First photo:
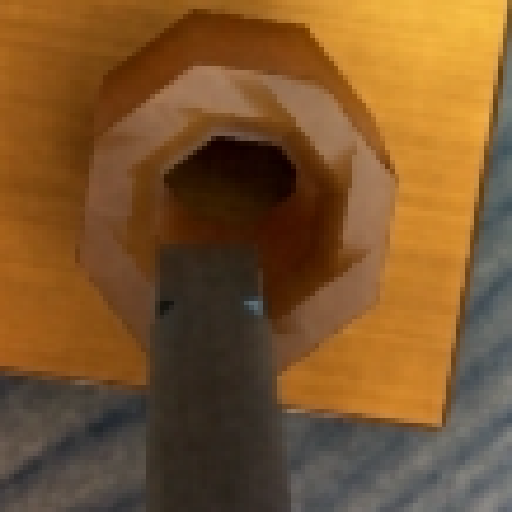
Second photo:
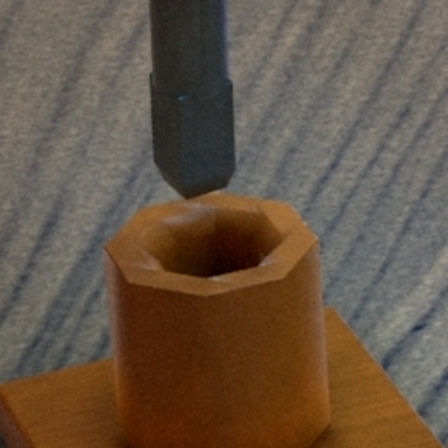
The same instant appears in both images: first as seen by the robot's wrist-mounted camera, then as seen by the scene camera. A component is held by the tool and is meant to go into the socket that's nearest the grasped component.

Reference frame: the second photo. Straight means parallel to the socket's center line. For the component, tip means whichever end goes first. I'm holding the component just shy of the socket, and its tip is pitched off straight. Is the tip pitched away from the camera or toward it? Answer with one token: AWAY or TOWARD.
AWAY
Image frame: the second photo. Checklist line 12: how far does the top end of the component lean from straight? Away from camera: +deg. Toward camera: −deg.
-3°
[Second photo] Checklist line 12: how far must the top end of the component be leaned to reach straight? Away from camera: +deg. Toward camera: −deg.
3°
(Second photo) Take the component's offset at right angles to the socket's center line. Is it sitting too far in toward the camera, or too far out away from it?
Too far in toward the camera
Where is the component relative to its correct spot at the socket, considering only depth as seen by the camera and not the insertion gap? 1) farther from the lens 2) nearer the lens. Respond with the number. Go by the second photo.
2
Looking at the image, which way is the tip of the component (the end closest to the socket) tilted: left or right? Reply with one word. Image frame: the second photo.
left
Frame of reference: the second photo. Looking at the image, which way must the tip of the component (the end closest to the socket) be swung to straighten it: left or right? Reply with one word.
right
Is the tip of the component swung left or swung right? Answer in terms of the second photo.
It's swung left.
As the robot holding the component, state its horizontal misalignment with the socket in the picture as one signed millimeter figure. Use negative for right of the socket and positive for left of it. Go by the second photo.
+1.4 mm
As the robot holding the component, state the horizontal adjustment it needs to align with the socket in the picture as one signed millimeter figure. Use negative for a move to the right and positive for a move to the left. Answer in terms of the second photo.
-1.4 mm
